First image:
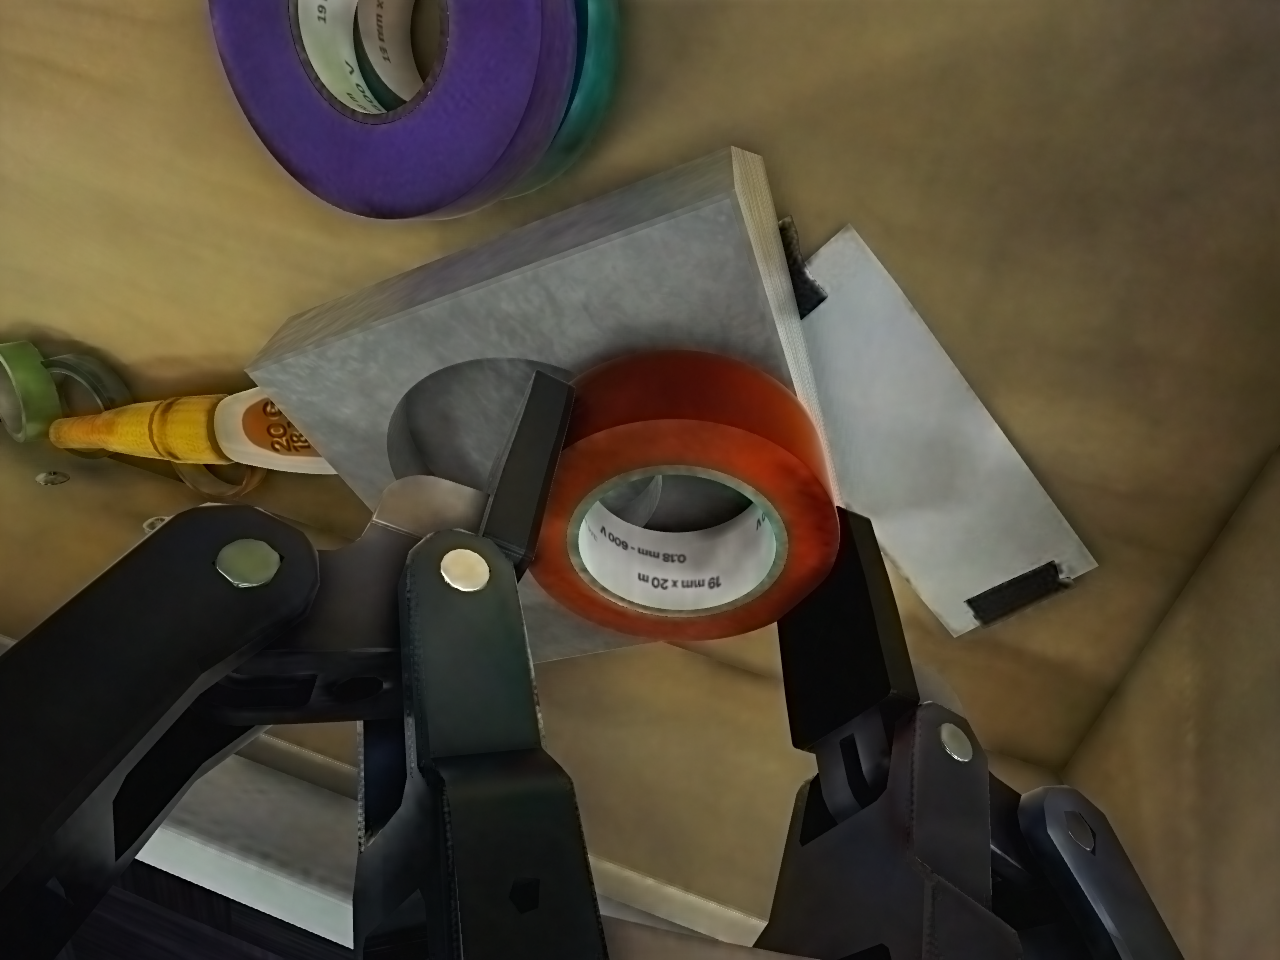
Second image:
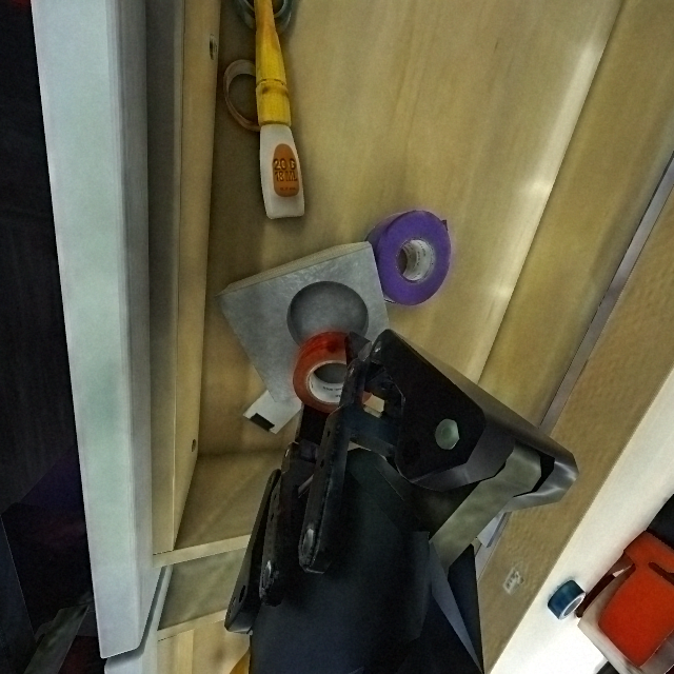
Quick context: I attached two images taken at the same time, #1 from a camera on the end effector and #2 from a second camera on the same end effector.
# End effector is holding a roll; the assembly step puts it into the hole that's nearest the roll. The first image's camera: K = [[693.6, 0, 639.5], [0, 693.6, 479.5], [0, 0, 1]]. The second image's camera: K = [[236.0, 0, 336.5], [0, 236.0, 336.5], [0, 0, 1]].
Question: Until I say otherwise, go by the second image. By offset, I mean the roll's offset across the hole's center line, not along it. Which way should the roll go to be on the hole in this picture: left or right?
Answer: left
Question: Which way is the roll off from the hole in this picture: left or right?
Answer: right
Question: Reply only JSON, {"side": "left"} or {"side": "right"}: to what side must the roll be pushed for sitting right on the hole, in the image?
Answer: {"side": "left"}
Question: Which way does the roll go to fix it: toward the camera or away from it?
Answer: Toward the camera, 29.4 mm.
